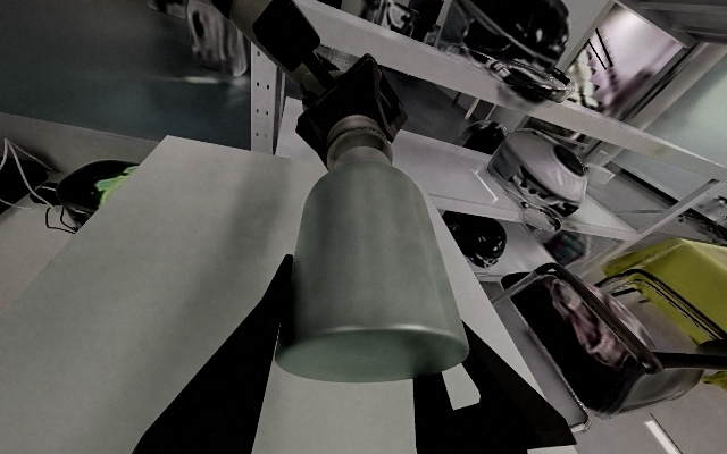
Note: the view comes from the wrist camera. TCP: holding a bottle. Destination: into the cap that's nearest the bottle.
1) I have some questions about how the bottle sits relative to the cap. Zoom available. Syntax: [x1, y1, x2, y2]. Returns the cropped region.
[200, 54, 600, 454]
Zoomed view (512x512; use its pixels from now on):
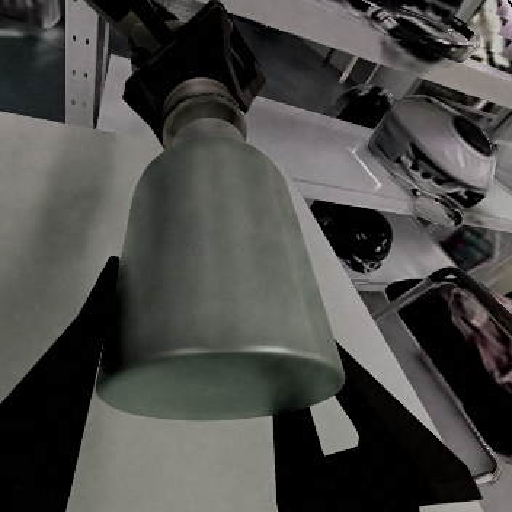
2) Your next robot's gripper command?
Tilt the bottle's tail end 6 degrees to the right, pivoting on its leading end. Then push it straight in.
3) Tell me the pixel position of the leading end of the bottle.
[208, 151]
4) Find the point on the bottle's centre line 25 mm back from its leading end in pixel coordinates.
[209, 180]
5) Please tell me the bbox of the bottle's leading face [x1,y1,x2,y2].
[171, 117, 245, 180]
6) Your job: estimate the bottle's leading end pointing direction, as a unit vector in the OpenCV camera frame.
[-0.03, -0.74, 0.68]
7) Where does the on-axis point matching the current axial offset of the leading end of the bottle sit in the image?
[208, 152]
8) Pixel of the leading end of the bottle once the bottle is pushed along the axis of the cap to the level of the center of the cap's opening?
[205, 137]
